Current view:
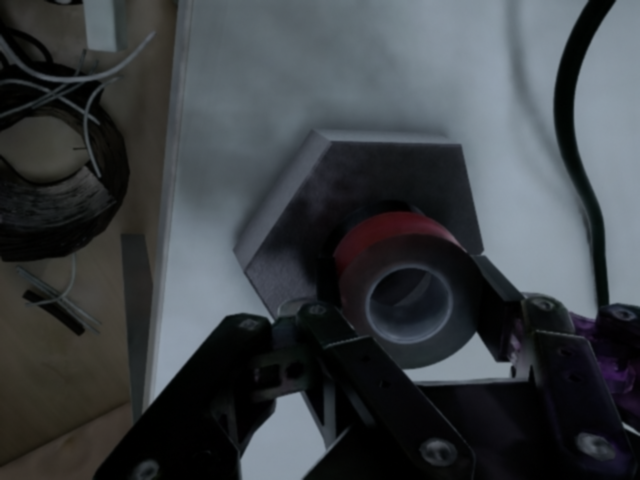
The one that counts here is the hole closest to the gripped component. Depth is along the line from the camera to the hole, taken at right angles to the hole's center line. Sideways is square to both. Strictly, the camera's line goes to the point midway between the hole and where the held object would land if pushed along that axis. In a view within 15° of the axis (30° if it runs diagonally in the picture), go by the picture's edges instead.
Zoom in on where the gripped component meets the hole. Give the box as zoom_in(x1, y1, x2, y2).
zoom_in(250, 140, 520, 410)
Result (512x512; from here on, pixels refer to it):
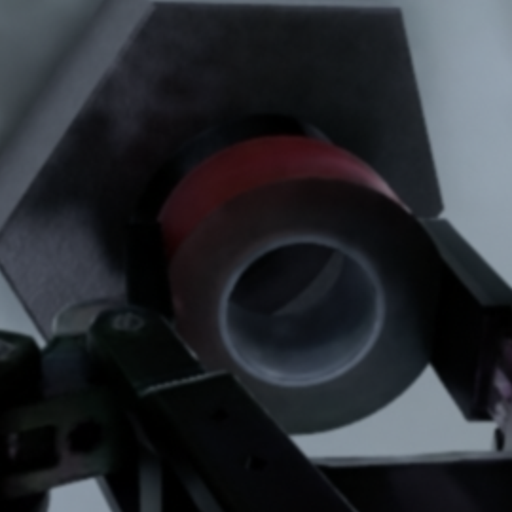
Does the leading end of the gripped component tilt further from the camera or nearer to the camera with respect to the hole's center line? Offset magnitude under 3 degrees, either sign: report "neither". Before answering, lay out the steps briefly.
Leading end at [278, 255]
20 mm back along its center line: [297, 300]
If it were straight, that would be at [334, 308]
The difference has a component of 25.2 px nearer to the camera
At about 3.74 px/mm, that's 25.2 / 3.74 = 6.7 mm
Its tail end leans asin(6.7 / 20) = 20° that way, so its leading end points further from the camera
Answer: Further
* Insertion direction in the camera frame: [-0.38, -0.43, 0.82]
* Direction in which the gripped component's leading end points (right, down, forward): [-0.02, -0.34, 0.94]
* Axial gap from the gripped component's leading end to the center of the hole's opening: 13.4 mm
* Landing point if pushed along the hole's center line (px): [246, 224]
